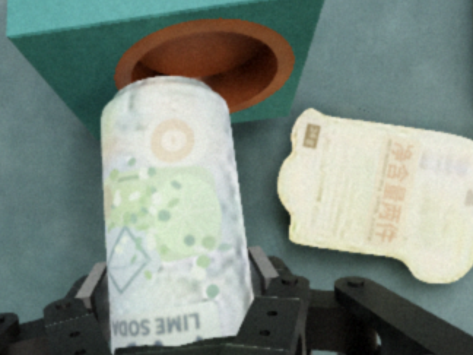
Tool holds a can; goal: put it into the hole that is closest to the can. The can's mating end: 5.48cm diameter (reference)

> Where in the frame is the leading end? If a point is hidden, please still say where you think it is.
[164, 101]
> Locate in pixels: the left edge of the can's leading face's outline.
[113, 107]
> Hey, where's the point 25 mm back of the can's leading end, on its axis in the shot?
[168, 155]
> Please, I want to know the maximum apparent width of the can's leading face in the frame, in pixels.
102
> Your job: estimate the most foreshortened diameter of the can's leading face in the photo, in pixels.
49
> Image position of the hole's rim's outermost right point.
[276, 72]
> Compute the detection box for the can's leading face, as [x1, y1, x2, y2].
[112, 74, 214, 123]
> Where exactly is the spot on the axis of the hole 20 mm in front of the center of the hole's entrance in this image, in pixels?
[209, 123]
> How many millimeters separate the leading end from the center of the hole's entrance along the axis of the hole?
3.7 mm
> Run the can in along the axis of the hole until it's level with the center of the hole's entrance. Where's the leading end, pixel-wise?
[163, 94]
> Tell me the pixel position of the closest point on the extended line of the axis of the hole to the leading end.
[205, 87]
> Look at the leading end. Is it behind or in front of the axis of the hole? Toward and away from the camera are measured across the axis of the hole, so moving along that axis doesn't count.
behind
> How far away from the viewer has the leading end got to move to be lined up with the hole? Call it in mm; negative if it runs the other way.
-9.1
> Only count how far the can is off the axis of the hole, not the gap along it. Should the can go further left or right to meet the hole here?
right
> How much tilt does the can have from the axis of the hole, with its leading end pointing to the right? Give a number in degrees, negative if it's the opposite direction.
-1
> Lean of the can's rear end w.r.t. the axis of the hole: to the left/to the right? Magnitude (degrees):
1° right
